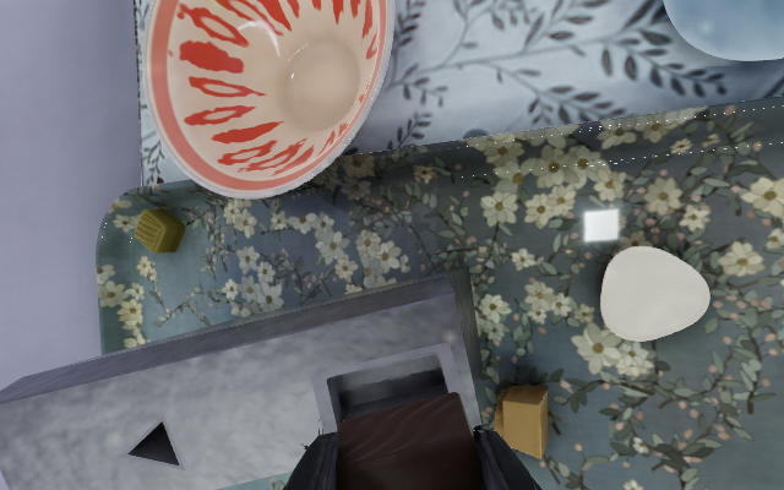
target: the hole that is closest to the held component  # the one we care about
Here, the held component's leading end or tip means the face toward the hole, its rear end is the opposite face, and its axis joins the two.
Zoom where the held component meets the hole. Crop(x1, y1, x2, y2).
crop(230, 190, 530, 490)
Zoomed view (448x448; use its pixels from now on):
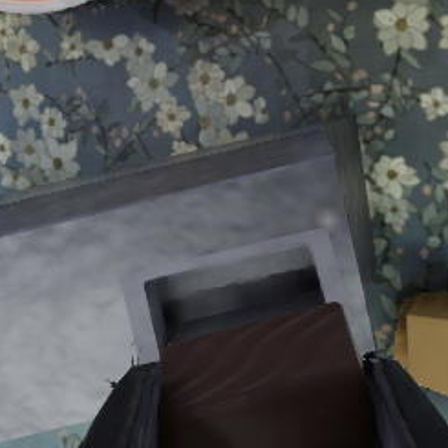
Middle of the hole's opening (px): [235, 301]
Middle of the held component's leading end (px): [261, 356]
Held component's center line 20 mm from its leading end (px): [263, 436]
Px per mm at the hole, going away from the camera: 4.2
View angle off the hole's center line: 31°
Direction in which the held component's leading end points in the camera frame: [0.02, -0.14, 0.99]
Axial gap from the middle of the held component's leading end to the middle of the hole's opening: 23 mm
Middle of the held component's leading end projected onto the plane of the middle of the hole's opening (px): [253, 287]
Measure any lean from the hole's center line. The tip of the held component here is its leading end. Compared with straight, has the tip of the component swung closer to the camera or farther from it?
farther
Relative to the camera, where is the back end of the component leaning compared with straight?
Toward the camera
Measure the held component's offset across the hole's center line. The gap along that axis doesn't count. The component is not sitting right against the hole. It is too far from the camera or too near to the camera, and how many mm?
Too near to the camera, by 3 mm.
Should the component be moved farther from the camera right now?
Yes
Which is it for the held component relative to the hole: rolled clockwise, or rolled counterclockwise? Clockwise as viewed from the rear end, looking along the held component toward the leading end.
Counterclockwise
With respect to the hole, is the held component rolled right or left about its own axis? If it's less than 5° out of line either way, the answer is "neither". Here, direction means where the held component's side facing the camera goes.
neither
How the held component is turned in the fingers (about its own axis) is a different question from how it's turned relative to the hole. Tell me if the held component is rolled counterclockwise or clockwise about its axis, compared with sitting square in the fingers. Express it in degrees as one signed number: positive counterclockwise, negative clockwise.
+14
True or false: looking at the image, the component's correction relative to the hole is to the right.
False
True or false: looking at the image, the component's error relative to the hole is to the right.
True
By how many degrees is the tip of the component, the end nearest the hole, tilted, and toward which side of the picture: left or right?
3° to the right
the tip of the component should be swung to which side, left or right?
left
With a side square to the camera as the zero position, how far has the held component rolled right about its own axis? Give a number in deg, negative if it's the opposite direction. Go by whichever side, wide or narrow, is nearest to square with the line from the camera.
-14
